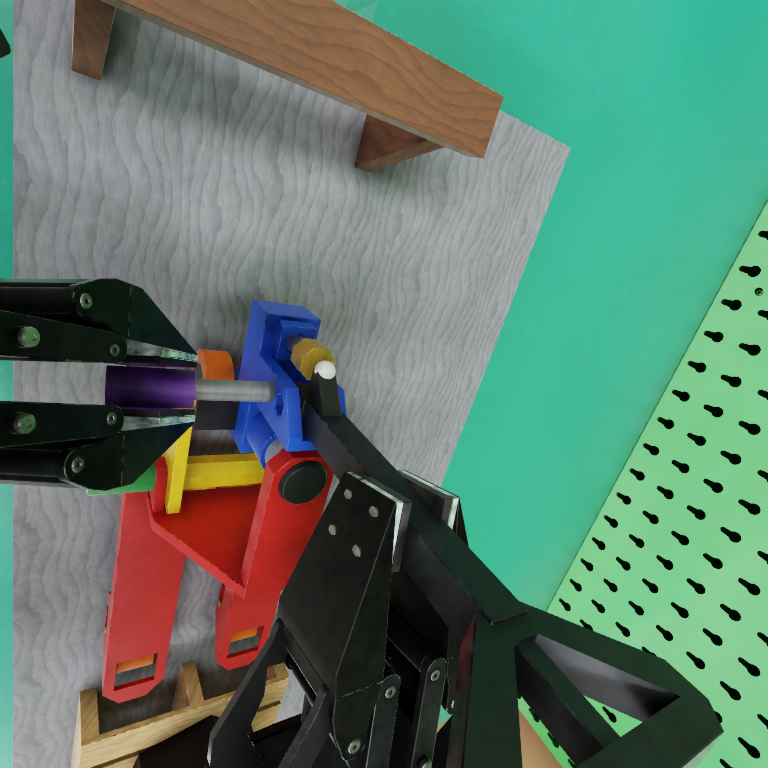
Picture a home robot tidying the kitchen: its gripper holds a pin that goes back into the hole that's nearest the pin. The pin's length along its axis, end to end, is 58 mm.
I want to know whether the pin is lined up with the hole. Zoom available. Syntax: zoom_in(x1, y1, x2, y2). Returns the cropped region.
zoom_in(190, 340, 300, 450)
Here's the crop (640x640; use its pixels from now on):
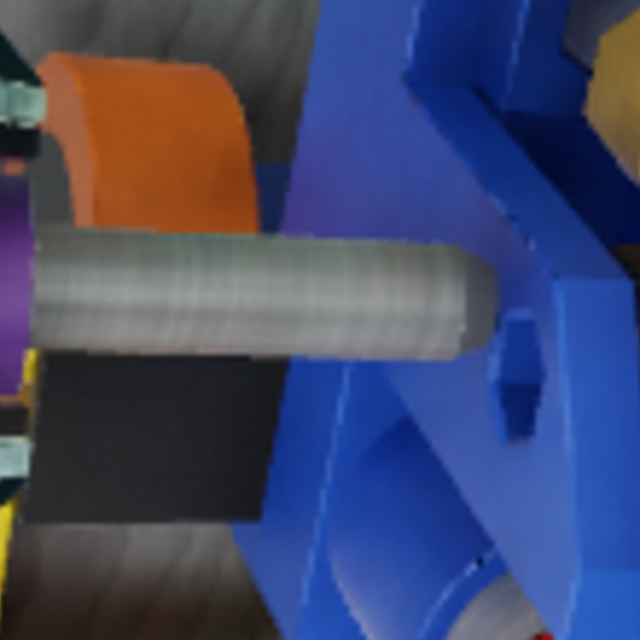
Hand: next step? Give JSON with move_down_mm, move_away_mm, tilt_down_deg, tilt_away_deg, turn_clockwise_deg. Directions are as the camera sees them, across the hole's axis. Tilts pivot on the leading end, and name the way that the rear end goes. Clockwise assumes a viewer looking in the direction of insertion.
{"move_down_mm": 5.0, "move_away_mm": -2.7, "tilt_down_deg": 0, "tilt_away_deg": -4, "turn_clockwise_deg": 0}
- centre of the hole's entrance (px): (516, 377)
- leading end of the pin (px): (485, 303)
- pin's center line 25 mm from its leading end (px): (104, 289)
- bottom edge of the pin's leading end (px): (483, 355)
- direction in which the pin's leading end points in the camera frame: [0.87, 0.04, 0.49]
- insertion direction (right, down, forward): [0.83, 0.05, 0.55]
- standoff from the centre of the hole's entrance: 1.4 mm
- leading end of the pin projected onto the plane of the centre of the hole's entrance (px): (505, 304)
